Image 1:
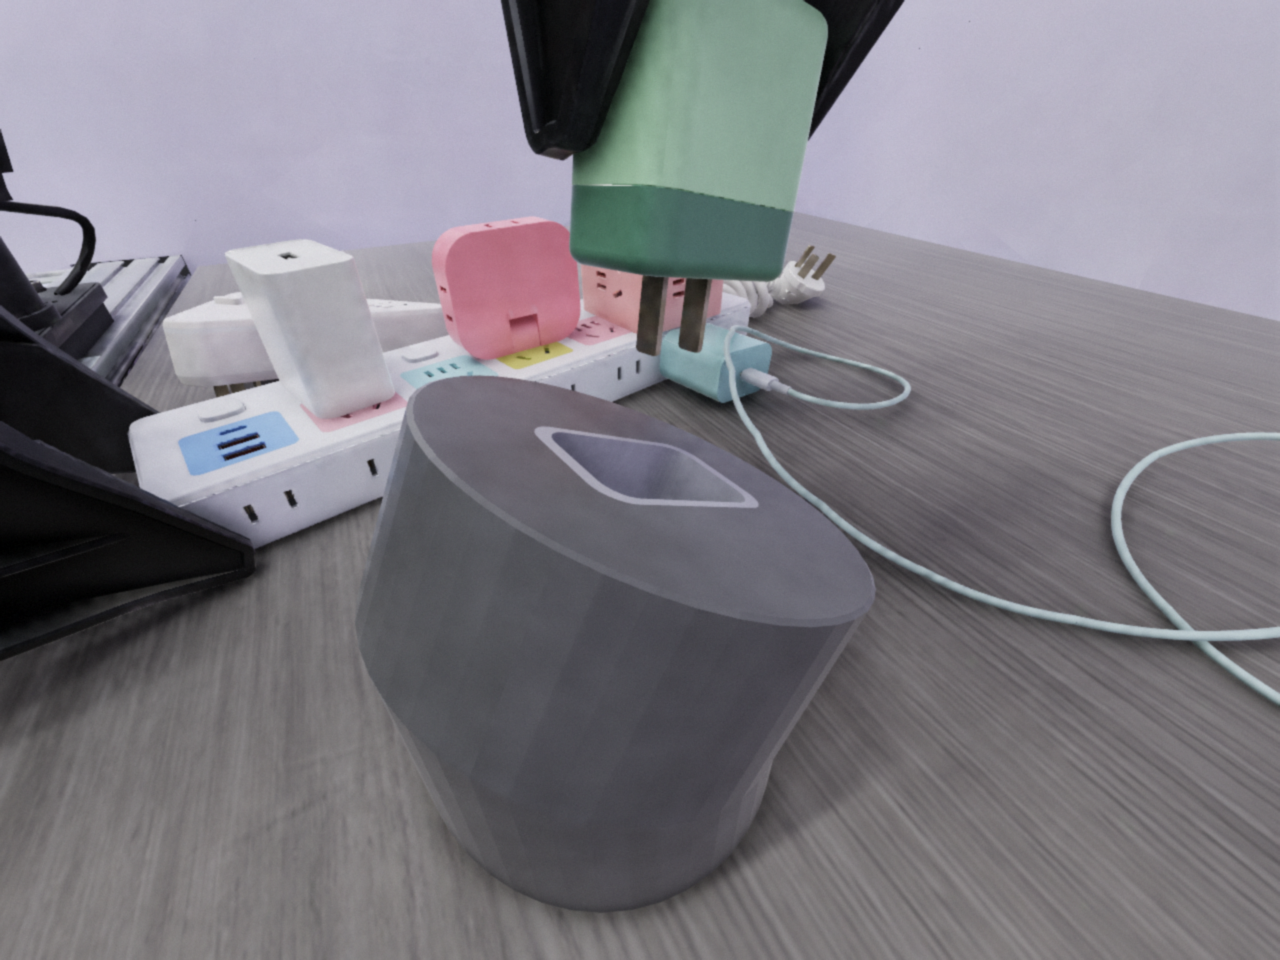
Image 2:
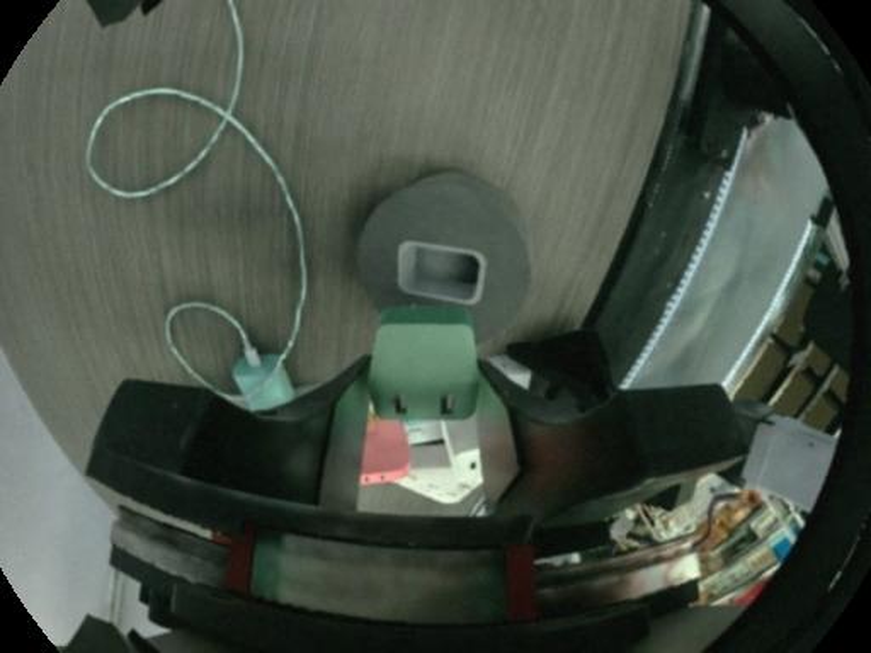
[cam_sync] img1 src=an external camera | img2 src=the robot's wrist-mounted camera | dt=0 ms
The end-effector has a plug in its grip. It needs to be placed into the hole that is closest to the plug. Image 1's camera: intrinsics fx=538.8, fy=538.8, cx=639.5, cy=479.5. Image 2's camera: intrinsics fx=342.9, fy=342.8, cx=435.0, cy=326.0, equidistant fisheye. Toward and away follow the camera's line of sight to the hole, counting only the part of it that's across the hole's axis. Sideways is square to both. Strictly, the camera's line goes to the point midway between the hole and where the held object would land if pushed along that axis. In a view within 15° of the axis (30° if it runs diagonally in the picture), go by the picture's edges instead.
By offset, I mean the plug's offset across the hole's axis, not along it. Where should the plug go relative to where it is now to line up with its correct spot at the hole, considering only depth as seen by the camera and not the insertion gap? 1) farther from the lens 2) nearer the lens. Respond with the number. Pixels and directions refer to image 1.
2
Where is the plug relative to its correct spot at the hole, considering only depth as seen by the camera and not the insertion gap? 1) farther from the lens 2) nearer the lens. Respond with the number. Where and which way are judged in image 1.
1
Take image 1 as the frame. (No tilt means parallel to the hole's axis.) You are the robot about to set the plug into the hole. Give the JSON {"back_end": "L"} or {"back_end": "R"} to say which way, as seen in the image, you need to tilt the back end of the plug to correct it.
{"back_end": "R"}
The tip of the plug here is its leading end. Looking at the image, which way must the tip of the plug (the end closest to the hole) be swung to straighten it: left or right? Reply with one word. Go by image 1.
left
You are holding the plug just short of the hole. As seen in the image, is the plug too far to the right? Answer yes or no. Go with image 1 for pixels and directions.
No
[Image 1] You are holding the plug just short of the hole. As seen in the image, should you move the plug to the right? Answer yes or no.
Yes
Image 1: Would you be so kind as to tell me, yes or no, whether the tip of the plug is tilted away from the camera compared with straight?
Yes
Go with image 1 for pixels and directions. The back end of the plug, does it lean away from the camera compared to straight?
No
